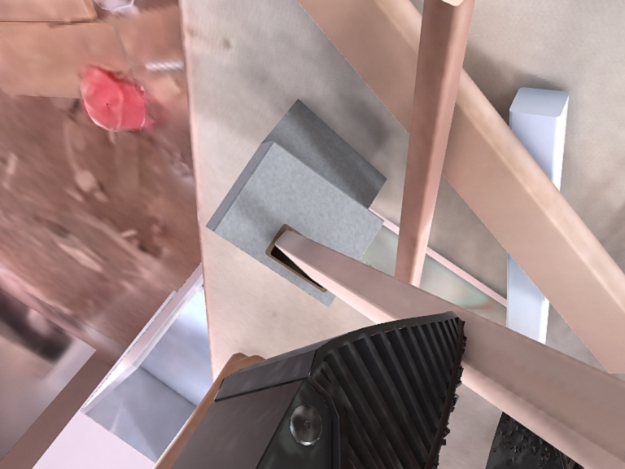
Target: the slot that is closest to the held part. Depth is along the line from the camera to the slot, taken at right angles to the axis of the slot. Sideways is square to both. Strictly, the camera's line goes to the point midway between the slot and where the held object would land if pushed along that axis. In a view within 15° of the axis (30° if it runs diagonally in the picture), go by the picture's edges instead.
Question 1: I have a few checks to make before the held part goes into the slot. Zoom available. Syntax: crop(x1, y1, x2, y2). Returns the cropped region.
crop(230, 180, 380, 330)
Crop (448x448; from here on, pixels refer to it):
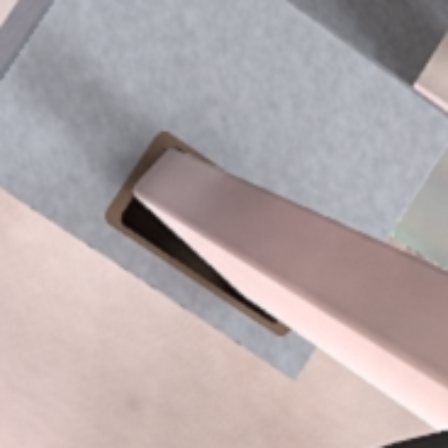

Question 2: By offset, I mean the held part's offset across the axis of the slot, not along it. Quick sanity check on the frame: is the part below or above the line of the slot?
Above

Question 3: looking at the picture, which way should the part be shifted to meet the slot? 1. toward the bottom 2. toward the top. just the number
1

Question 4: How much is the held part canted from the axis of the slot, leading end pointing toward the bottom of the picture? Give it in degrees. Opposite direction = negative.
-2

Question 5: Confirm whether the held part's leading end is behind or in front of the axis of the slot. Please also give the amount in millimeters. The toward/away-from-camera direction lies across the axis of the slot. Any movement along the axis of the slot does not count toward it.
In front, 3.3 mm

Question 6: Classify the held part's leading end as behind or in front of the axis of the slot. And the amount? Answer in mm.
In front, 3.3 mm

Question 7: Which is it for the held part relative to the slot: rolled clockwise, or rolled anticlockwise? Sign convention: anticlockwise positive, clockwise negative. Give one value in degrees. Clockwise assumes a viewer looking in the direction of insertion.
-9

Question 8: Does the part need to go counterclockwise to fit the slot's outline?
Yes

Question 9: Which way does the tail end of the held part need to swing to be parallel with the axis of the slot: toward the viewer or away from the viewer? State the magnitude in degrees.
0°

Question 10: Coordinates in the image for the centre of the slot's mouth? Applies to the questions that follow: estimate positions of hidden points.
(223, 235)

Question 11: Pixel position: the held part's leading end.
(210, 223)

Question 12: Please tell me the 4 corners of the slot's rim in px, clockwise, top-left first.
(169, 141), (326, 248), (276, 326), (117, 221)

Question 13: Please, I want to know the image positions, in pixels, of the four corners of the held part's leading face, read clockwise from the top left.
(171, 144), (288, 254), (248, 299), (129, 190)

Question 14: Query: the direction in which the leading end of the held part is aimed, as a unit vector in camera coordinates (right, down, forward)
[-0.25, -0.10, 0.96]

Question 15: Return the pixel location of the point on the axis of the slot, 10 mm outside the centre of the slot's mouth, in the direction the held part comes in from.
(239, 242)

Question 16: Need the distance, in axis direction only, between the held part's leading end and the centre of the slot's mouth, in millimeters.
1.3 mm

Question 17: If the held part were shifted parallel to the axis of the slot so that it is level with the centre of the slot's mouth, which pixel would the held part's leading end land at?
(208, 222)

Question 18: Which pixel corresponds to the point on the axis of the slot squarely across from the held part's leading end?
(225, 236)

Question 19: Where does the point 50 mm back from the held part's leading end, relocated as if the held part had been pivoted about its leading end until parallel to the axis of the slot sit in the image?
(300, 262)

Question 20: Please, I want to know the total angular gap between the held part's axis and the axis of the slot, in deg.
2°
